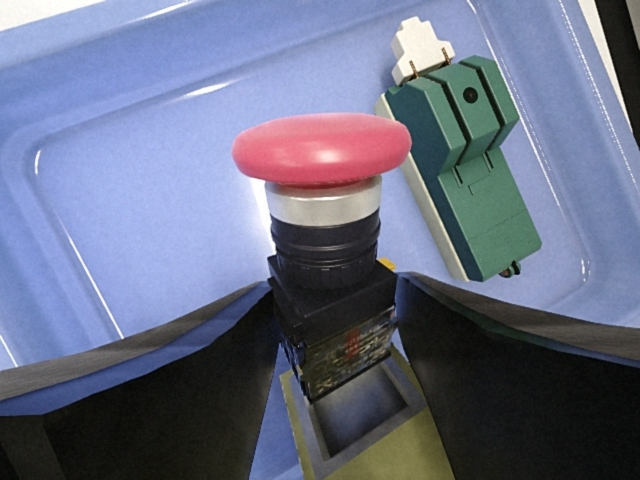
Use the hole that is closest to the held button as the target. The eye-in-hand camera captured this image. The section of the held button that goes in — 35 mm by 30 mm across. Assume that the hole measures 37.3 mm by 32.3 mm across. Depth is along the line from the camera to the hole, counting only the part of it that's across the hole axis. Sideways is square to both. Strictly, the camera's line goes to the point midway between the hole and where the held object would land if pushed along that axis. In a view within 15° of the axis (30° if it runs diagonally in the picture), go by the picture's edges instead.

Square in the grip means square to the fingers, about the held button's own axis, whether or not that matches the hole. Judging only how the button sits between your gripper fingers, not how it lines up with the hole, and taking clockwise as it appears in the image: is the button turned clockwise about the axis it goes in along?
No

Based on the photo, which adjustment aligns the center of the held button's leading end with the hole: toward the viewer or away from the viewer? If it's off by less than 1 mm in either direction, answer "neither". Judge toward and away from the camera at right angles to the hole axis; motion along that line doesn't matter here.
Toward

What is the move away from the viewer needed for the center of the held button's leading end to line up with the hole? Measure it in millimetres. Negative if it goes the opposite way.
-5.5

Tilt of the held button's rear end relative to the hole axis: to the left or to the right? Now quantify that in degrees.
Right, 15.0 deg

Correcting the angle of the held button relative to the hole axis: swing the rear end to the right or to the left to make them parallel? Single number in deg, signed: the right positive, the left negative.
-15.0

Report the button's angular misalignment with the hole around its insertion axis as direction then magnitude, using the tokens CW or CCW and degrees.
CCW 6.7

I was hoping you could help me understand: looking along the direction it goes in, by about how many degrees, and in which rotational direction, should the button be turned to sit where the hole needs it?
6.7° clockwise

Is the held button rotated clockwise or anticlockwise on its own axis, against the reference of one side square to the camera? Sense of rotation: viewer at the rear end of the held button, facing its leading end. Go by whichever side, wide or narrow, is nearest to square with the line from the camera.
Anticlockwise
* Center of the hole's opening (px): (349, 389)
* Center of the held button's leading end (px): (331, 345)
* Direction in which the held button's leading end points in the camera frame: [0.06, 0.86, 0.51]
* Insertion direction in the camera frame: [0.33, 0.80, 0.50]

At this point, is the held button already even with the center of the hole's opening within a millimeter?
No
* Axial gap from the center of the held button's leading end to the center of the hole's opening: 22.4 mm
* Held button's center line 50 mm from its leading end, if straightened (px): (277, 243)
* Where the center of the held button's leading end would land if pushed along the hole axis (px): (347, 375)
